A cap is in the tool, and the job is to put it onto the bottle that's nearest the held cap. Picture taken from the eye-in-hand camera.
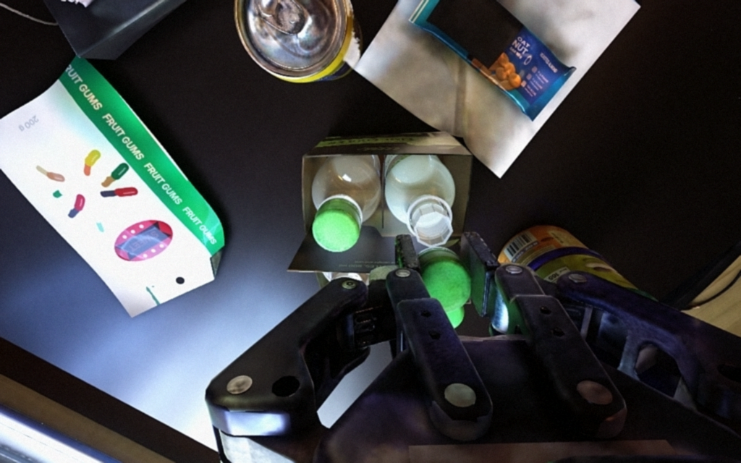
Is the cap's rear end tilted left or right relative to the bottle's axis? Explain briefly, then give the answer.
Leading end at (435, 273)
10 mm back along its center line: (440, 280)
If it were straight, that would be at (439, 285)
The difference has a component of 2.1 px right
At about 2.32 px/mm, that's 2.1 / 2.32 = 0.9 mm
Its rear end leans asin(0.9 / 10) = 5° that way, so its leading end points left
So: Right
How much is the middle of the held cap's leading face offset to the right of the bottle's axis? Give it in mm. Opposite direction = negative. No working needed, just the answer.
-5.3
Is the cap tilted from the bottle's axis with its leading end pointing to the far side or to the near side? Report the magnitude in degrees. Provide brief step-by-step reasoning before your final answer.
Leading end at (435, 273)
10 mm back along its center line: (440, 280)
If it were straight, that would be at (439, 285)
The difference has a component of 3.9 px to the near side
At about 2.0 px/mm, that's 3.9 / 2.0 = 2.0 mm
Its rear end leans asin(2.0 / 10) = 12° that way, so its leading end points to the far side
So: 12° to the far side
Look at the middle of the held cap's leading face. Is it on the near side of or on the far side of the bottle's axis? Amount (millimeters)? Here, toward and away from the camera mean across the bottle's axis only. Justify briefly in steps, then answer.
Leading end at (435, 273), bottle at (433, 229)
Gap along the axis ≈ 31.9 mm
Pushed straight on, it lands at (427, 245)
Its miss has a component of 13.0 px to the far side
Scale that way ≈ 1.71 px/mm
Offset = 13.0 / 1.71 = 7.6 mm
So: 7.6 mm to the far side
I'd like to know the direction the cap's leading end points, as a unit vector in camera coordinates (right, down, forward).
[0.00, -0.18, 0.98]
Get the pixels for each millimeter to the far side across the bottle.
1.7
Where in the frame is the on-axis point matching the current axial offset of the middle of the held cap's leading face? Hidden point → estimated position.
(442, 256)
